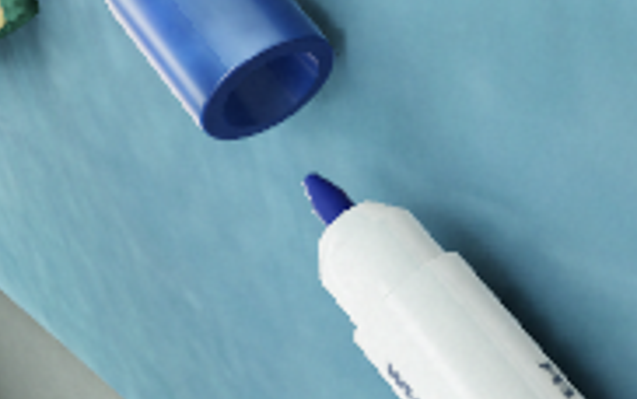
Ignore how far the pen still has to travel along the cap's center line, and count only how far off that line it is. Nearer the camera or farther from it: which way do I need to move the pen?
Nearer the camera.

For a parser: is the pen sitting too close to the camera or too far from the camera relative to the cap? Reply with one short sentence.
It is too far from the camera.

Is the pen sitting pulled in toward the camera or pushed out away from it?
Pushed out away from the camera, 2 mm.

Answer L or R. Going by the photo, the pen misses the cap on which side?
L

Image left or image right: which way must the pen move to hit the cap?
Image right
